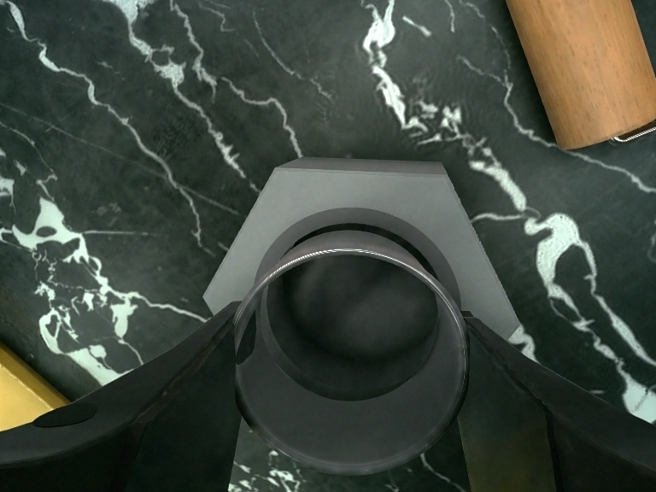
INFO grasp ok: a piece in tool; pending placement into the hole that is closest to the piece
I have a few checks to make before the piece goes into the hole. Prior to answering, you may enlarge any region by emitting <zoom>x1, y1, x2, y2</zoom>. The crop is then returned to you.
<zoom>230, 160, 520, 450</zoom>
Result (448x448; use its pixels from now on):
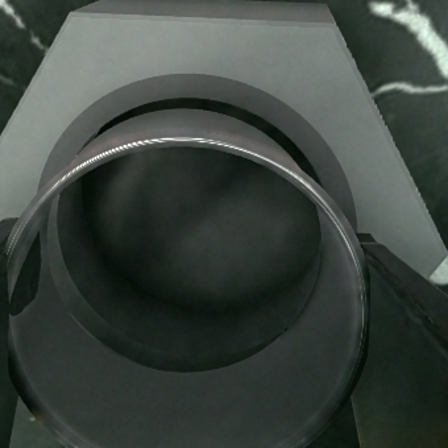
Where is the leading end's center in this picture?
[182, 245]
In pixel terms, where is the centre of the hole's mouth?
[190, 232]
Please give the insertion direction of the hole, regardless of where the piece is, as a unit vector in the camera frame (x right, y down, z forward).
[0.17, -0.26, 0.95]
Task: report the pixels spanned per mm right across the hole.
4.7
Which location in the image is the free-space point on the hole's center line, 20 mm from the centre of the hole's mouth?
[177, 273]
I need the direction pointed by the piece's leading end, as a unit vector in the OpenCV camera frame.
[0.05, -0.19, 0.98]
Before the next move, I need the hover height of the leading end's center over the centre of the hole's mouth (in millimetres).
7.9 mm
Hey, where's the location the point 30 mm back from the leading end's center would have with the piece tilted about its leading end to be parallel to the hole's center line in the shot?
[159, 317]
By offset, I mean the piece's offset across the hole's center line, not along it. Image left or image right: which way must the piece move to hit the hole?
Image right
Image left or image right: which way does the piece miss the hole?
Image left
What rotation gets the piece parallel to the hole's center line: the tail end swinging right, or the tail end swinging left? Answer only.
left
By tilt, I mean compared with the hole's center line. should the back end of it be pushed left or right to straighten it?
left
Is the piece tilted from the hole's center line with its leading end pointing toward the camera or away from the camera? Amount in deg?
away, 6°
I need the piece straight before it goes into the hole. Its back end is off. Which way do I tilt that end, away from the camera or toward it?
Away from the camera.
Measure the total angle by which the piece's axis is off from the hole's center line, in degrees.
8°
